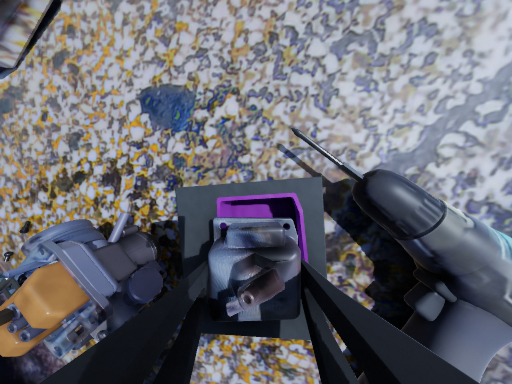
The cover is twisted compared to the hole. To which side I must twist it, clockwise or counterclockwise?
Counterclockwise
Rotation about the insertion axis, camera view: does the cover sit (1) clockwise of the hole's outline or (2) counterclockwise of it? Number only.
1
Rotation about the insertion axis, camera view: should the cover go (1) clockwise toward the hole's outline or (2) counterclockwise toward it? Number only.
2
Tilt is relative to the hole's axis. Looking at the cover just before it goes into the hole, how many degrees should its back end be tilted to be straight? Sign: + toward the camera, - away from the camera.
-2°
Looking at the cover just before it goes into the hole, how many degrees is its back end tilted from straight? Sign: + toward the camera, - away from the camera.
+2°
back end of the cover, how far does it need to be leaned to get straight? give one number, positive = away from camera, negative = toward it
+2°
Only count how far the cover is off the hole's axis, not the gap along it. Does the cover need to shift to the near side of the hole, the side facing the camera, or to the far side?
near
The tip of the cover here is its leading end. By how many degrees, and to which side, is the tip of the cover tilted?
8° to the left
